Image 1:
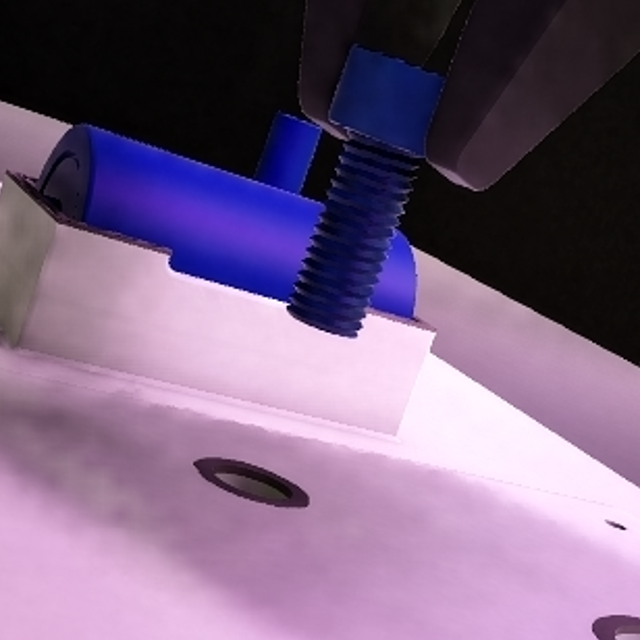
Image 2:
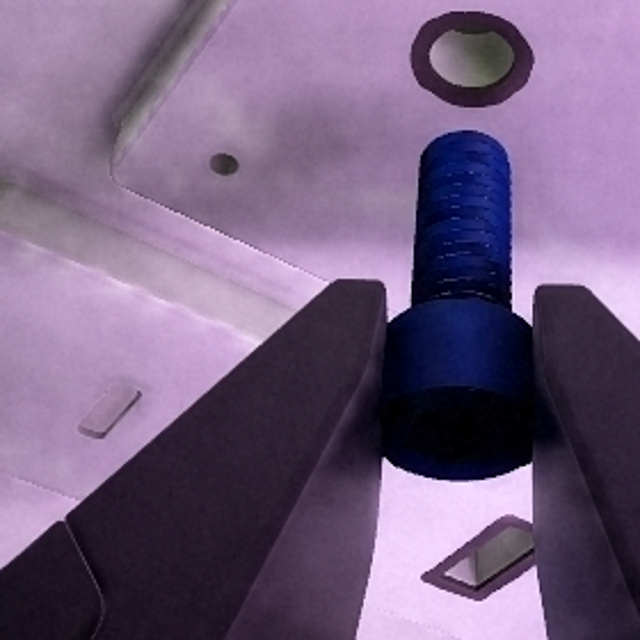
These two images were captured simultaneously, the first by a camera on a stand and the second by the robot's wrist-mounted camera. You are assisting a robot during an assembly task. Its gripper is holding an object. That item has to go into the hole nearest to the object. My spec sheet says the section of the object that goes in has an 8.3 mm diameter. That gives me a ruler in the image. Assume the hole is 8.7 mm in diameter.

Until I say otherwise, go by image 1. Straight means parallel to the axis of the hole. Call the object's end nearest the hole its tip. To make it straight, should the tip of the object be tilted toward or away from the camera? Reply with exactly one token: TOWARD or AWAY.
TOWARD
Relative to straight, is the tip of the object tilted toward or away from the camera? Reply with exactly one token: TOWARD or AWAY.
AWAY
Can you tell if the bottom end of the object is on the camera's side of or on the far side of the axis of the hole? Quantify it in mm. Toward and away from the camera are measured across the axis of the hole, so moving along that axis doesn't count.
2.3 mm to the far side
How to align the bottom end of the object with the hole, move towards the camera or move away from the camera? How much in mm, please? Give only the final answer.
2.3 mm towards
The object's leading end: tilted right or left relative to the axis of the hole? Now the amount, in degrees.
0°
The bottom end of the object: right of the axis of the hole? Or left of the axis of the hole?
Right
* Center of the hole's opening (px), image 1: (253, 482)
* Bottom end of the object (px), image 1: (321, 324)
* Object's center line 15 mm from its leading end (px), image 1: (369, 189)
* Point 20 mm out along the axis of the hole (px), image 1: (317, 304)
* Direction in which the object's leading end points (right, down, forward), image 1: [-0.35, 0.92, 0.16]
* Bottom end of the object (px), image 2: (465, 163)
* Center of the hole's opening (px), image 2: (471, 60)
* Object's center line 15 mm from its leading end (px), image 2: (461, 295)
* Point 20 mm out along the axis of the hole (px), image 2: (465, 199)
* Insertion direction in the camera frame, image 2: [0.03, -0.63, 0.77]
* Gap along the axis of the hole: 17.9 mm
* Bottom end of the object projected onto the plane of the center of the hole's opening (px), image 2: (470, 40)
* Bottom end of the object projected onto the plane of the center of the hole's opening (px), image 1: (265, 480)
